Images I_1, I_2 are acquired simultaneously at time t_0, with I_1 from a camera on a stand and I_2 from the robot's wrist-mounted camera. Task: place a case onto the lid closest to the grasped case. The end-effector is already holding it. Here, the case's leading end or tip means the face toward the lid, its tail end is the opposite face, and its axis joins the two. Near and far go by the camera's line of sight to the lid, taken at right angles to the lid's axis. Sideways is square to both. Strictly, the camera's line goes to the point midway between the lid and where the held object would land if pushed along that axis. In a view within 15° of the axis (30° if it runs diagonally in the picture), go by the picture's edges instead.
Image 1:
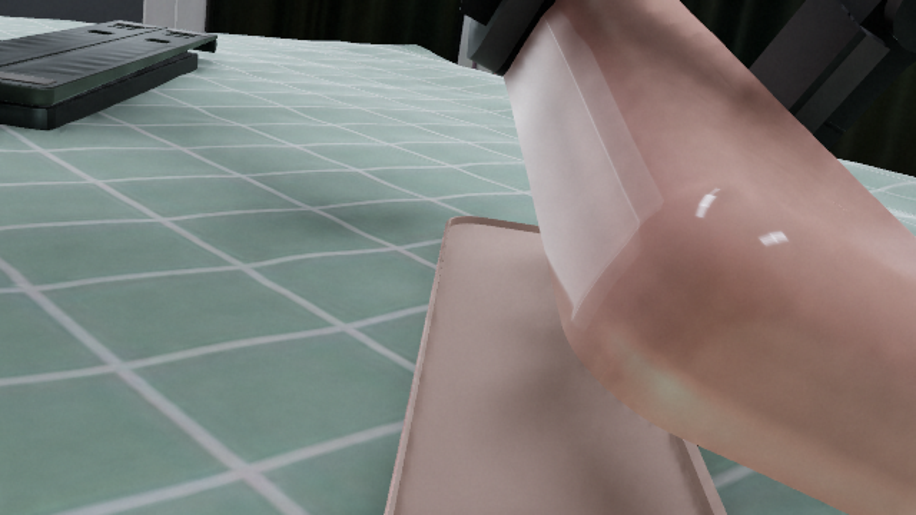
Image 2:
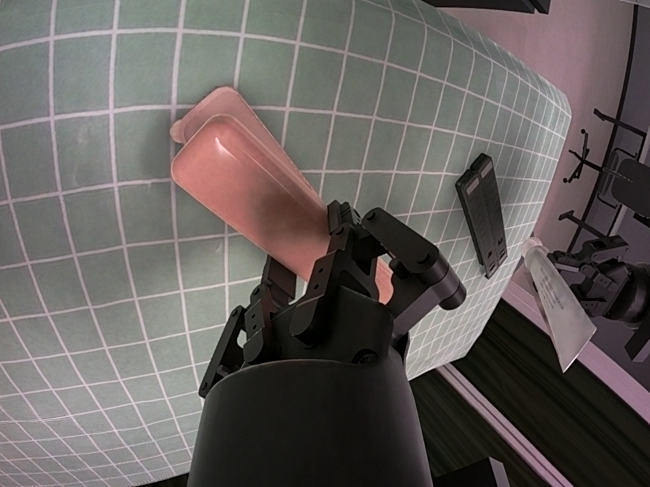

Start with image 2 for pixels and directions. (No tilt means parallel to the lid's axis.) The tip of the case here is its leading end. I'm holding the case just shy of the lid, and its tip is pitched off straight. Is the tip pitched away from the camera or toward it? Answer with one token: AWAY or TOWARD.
AWAY

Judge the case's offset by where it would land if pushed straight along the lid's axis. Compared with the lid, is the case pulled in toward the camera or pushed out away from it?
Pushed out

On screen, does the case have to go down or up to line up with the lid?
Up

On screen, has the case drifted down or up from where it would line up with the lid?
Down

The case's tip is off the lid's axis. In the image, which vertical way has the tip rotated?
Up

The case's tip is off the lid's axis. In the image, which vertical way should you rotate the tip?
Down

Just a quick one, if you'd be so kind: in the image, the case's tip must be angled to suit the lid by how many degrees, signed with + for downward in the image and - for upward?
+21°

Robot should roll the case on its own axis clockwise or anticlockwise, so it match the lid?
clockwise

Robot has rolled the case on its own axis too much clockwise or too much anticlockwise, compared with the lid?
anticlockwise

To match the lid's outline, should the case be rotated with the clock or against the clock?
with
